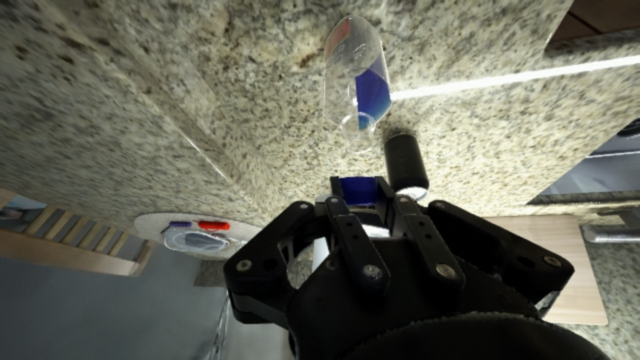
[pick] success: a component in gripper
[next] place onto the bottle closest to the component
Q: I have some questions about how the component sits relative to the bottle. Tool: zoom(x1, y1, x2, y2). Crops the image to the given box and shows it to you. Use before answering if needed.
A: zoom(290, 100, 400, 210)
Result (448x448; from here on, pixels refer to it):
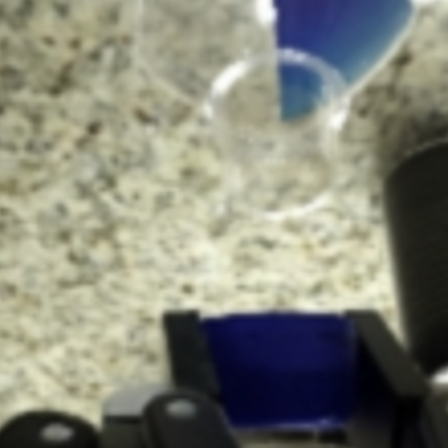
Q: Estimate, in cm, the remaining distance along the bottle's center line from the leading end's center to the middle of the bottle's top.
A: 3.76 cm
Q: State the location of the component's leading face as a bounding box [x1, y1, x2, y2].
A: [193, 310, 354, 331]
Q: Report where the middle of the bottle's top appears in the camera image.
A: [280, 178]
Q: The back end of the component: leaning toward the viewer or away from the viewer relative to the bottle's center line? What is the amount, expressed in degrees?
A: 26 degrees away
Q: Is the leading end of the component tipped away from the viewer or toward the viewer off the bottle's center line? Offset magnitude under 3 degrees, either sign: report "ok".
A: toward
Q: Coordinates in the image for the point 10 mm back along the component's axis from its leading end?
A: [273, 374]
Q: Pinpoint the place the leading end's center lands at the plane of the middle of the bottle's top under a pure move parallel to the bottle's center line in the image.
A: [264, 174]
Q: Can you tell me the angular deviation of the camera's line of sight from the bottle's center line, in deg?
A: 47
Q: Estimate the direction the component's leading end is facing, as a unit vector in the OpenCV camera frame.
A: [0.00, -0.99, 0.12]
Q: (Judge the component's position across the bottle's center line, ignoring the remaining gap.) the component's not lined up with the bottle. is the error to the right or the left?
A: to the left
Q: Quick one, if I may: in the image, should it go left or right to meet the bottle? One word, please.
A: right
